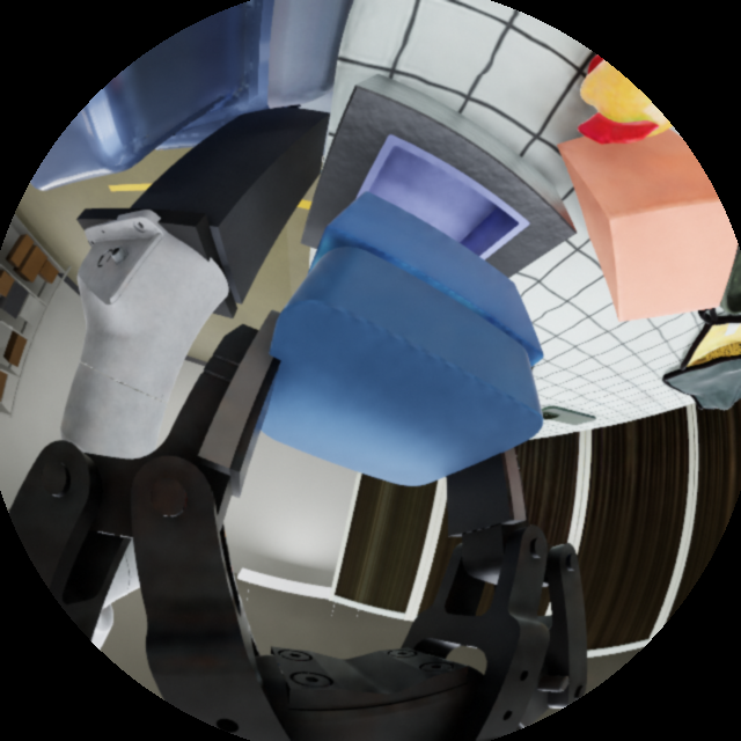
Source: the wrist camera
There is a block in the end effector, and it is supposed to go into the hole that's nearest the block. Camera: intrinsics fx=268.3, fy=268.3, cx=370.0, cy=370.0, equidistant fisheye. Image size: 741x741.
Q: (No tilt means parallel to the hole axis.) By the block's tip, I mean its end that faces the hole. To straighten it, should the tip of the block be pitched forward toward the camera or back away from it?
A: The tip should be pitched forward toward the camera.

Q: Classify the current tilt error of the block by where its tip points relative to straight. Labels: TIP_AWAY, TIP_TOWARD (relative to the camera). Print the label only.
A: TIP_AWAY

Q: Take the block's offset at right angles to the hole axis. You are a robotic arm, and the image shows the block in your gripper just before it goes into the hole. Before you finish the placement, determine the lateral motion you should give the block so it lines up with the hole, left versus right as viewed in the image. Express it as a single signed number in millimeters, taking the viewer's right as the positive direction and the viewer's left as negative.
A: +4.7 mm
